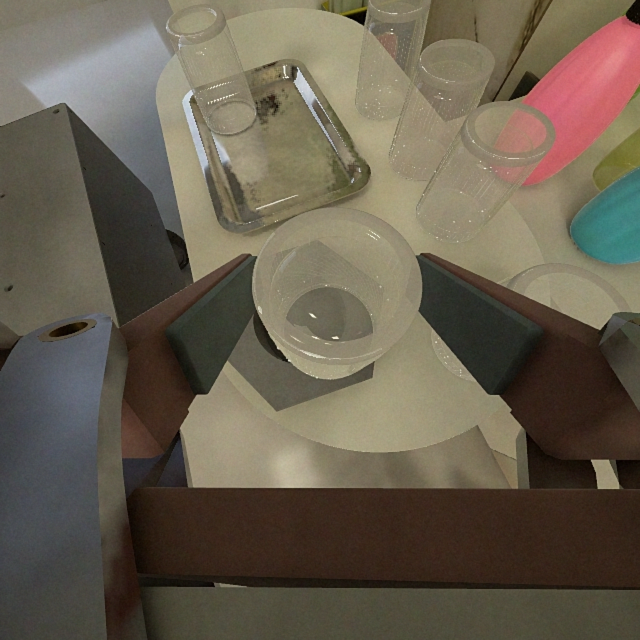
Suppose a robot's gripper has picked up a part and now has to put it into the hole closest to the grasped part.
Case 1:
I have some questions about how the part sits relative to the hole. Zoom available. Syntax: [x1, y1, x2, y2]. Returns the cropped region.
[170, 190, 440, 460]
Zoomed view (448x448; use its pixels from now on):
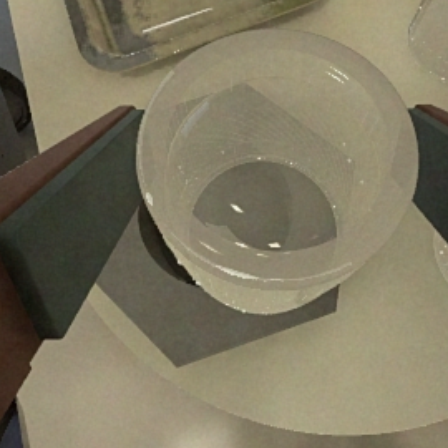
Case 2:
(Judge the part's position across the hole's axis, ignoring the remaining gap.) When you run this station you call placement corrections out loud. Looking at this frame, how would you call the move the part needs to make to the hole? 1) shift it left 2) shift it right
1
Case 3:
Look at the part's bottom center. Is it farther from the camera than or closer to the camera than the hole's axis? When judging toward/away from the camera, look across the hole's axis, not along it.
closer
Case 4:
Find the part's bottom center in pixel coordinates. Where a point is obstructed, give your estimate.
[262, 229]
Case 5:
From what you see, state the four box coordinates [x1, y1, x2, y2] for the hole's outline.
[138, 139, 292, 287]
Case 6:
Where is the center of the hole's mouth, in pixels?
[214, 208]
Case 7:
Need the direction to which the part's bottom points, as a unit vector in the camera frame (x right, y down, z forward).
[0.00, 0.27, 0.96]
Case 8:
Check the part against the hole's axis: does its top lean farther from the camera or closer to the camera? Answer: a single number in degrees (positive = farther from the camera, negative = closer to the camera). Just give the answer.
-2
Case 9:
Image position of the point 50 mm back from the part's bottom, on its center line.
[267, 198]
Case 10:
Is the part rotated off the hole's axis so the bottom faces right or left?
left
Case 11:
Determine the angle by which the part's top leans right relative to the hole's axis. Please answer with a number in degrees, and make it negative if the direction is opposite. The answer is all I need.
+3
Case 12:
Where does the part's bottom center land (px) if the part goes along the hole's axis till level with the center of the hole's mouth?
[262, 232]
